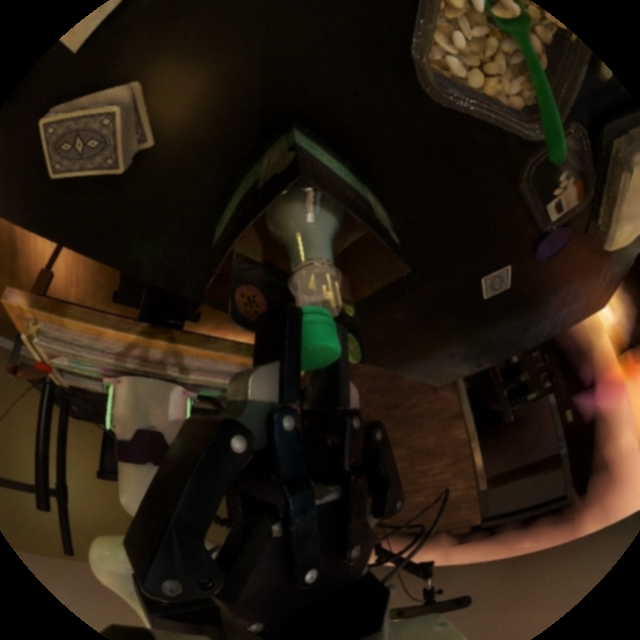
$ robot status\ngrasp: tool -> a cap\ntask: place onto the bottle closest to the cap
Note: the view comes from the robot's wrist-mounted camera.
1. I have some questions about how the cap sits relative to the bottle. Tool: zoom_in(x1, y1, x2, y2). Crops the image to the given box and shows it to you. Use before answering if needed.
zoom_in(230, 280, 370, 420)
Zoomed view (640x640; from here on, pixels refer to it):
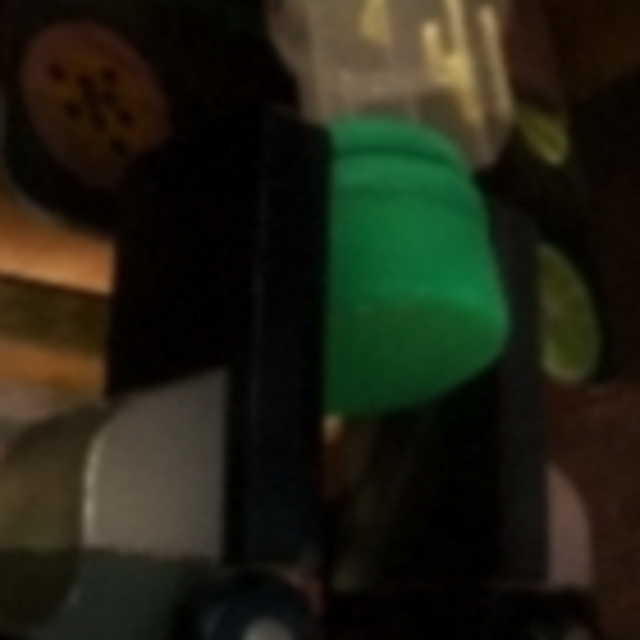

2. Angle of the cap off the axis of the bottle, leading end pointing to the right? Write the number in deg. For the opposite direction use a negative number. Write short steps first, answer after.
Leading end at (340, 196)
10 mm back along its center line: (358, 286)
If it were straight, that would be at (351, 289)
The difference has a component of 7.5 px to the right
At about 10.83 px/mm, that's 7.5 / 10.83 = 0.7 mm
Its back end leans asin(0.7 / 10) = 4° that way, so its leading end points to the left
Final answer: -4

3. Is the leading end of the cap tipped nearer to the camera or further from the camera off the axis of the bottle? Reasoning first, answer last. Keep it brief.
If it were straight, the cap would be seen about 61° from end-on
It's seen about 58° from end-on
Its back end leans 61 - 58 = 3° nearer to the camera, so its leading end points further from the camera
Final answer: Further

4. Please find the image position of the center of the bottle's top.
(411, 140)

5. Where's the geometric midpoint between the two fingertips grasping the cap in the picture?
(337, 187)

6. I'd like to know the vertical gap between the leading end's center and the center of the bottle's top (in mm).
5.3 mm

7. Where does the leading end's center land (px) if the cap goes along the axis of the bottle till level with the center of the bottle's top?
(335, 149)
